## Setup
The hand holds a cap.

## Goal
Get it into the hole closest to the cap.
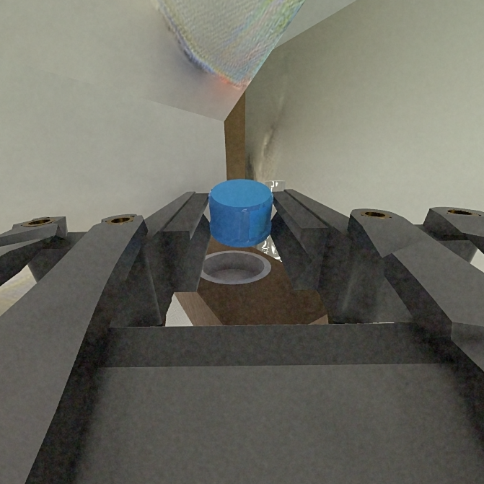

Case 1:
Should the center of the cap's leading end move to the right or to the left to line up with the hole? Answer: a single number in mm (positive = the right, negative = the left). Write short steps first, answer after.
Leading end at (240, 227), hole at (232, 264)
Gap along the axis ≈ 24.3 mm
Pushed straight in, it lands at (240, 267)
Its miss has a component of 7.2 px to the right
Scale that way ≈ 1.7 px/mm
Offset = 7.2 / 1.7 = 4.2 mm
Final answer: -4.2

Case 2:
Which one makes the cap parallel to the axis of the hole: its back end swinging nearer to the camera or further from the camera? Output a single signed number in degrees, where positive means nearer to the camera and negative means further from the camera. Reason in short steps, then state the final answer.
If it were straight, the cap would be seen about 75° from end-on
It's seen about 54° from end-on
Its back end leans 75 - 54 = 21° nearer to the camera, so its leading end points further from the camera
Final answer: -21

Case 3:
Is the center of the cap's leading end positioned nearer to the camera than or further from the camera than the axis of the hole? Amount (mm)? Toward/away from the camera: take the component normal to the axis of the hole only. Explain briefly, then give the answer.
Leading end at (240, 227), hole at (232, 264)
Gap along the axis ≈ 24.3 mm
Pushed straight in, it lands at (240, 267)
Its miss has a component of 3.1 px nearer to the camera
Scale that way ≈ 0.75 px/mm
Offset = 3.1 / 0.75 = 4.1 mm
Final answer: nearer, 4.1 mm

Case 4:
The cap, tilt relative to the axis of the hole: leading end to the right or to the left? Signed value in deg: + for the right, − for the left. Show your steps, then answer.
Leading end at (240, 227)
20 mm back along its center line: (240, 193)
If it were straight, that would be at (240, 188)
The difference has a component of 0.1 px to the left
At about 2.04 px/mm, that's 0.1 / 2.04 = 0.0 mm
Its back end leans asin(0.0 / 20) = 0° that way
Final answer: 0

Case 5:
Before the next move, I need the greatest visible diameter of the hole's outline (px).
63 px

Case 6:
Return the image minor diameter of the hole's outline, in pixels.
28 px

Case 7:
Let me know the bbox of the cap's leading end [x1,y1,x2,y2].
[210, 211, 270, 247]

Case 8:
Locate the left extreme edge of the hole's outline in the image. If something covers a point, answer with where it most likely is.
(201, 264)

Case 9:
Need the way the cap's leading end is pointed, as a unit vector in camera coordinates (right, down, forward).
[0.02, 0.75, 0.66]

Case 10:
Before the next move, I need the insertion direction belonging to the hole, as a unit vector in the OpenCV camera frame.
[0.01, 0.94, 0.34]

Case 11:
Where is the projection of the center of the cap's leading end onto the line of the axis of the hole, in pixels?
(232, 225)
